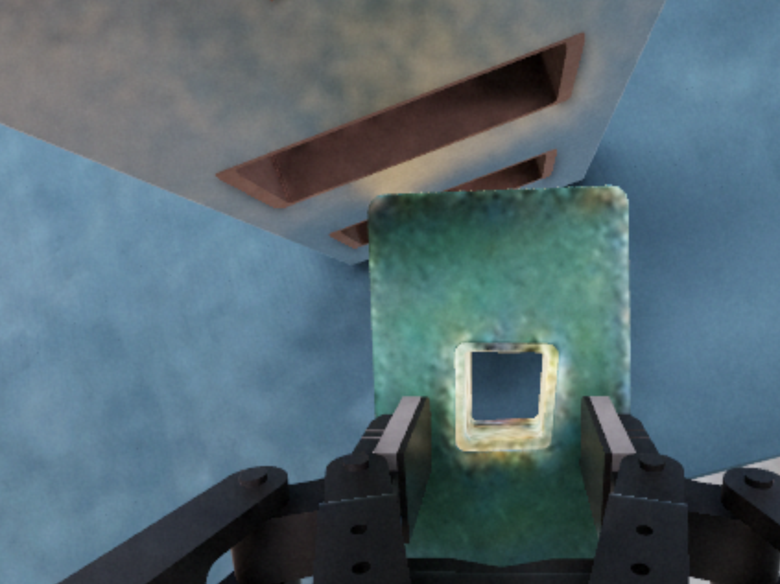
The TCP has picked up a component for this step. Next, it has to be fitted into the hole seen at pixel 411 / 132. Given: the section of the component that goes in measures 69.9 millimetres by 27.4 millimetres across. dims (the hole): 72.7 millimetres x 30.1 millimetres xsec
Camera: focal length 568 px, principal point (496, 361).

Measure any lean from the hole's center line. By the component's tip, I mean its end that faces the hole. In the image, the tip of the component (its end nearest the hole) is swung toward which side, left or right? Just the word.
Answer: right

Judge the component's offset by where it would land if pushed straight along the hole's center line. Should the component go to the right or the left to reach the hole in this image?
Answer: The left

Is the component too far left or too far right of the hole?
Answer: right

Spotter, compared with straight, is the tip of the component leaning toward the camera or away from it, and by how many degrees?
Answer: Toward the camera, 5°

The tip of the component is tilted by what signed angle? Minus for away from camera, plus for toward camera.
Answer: +5°

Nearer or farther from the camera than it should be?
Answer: farther

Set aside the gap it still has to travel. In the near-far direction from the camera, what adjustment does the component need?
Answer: Move it nearer the camera.

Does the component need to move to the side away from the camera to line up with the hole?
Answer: No
